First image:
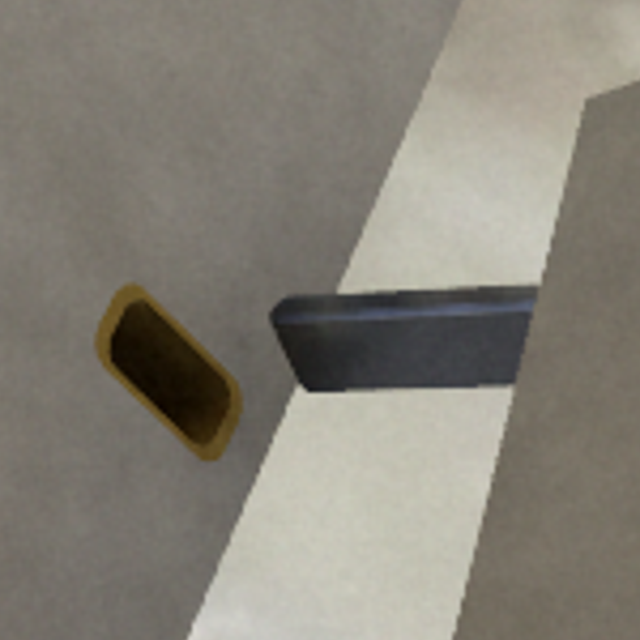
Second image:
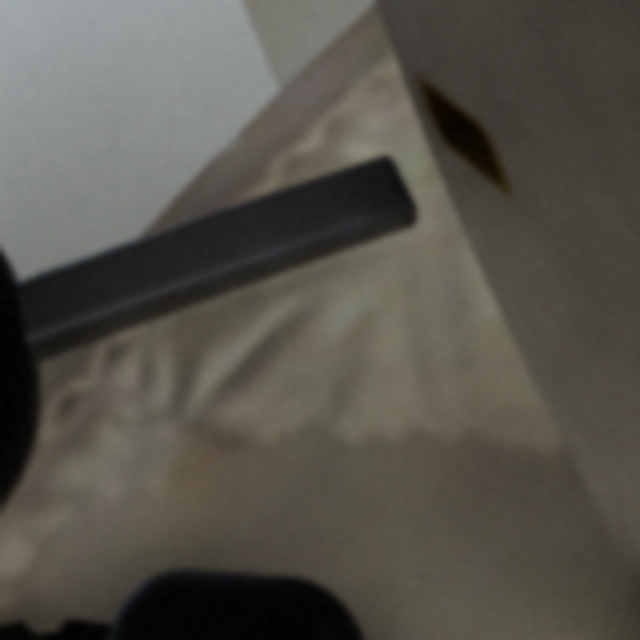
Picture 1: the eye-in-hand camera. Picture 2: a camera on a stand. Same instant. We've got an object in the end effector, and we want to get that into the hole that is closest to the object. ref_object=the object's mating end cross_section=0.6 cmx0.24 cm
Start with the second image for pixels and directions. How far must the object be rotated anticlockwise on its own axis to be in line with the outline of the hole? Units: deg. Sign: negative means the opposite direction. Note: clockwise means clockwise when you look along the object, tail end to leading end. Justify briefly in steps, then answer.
Across its leading end, its midline runs from (392, 159) to (420, 217)
Matched to the hole, that would run from (393, 166) to (419, 210)
So it's rolled about 13° clockwise
Final answer: +13
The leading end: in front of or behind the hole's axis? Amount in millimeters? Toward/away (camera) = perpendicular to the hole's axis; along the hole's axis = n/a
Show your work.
The second image: leading end at (406, 188), hole at (462, 134)
The first image: leading end at (290, 345), hole at (170, 372)
Let g be the gap along the axis, d the offset away from the second image's camera, and s the offset downward in the second image
s ≈ 0.9 mm
In the second image it looks 5.6 mm out along the axis: 0.96 g + 0.27 d = 5.6
In the first image it looks 6.9 mm out along the axis: 0.75 g + 0.62 d + 0.23 s = 6.9
Solving: g = 4.2 mm, d = 5.7 mm
Final answer: 5.7 mm behind
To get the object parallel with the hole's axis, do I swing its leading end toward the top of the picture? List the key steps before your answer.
Leading end at (406, 188)
30 mm back along its center line: (27, 322)
If it were straight, that would be at (79, 432)
The difference has a component of 119.3 px toward the top of the picture
At about 15.48 px/mm, that's 119.3 / 15.48 = 7.7 mm
Its tail end leans asin(7.7 / 30) = 15° that way, so its leading end points toward the bottom of the picture
Final answer: Yes
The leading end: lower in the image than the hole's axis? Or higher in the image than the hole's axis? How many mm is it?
0.9 mm lower
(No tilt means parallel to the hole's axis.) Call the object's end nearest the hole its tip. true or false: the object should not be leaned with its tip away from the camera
false
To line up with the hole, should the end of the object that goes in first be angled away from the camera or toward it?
away
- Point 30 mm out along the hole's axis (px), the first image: (575, 209)
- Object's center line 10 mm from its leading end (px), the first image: (426, 339)
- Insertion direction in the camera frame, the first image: [-0.84, 0.31, 0.45]
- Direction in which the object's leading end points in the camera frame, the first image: [-0.88, 0.05, 0.47]
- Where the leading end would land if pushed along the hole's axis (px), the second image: (451, 156)
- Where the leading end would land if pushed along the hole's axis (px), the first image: (238, 366)
